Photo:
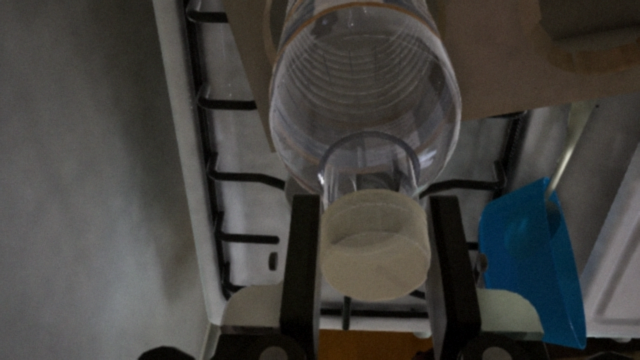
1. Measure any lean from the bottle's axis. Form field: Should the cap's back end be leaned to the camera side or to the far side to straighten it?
The back end should be leaned 5.5° to the camera side.

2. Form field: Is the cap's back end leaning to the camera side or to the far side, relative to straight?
The back end leans 5.5° to the far side.

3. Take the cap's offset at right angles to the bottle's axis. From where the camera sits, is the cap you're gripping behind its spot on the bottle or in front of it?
Behind

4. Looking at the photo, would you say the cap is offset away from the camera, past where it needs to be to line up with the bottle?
Yes
